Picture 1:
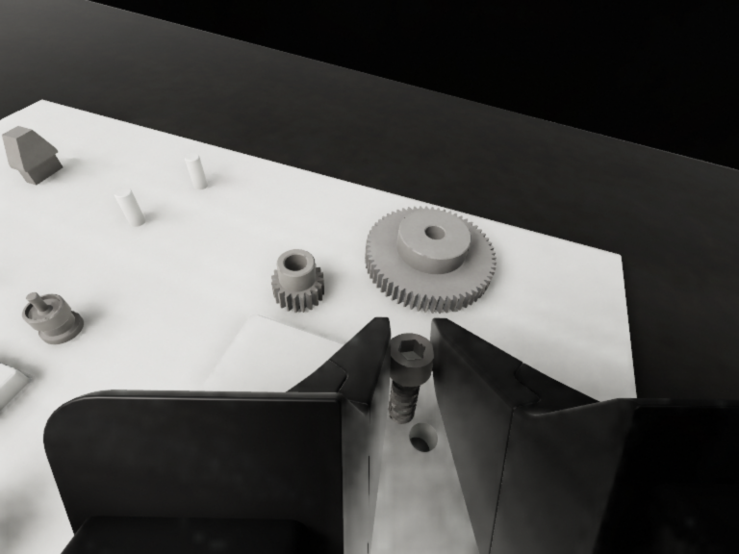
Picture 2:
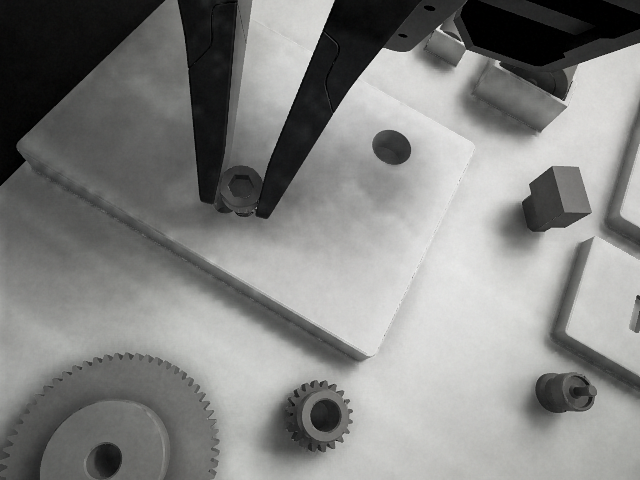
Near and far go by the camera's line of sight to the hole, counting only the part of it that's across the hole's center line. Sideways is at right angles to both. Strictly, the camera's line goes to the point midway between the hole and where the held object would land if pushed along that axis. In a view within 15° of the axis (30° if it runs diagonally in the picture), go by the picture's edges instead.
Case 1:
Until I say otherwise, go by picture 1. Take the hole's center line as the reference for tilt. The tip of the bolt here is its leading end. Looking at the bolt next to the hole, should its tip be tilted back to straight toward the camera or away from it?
Its tip should be tilted back away from the camera.
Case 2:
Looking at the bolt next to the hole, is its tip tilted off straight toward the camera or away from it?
Its tip is tilted off toward the camera.
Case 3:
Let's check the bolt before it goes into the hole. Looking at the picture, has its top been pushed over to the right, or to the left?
Left
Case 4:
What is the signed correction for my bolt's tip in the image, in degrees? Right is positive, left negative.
-6°
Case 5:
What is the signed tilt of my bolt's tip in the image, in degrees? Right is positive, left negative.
6°
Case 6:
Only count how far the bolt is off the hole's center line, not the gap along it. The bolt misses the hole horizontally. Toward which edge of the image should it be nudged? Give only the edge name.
right
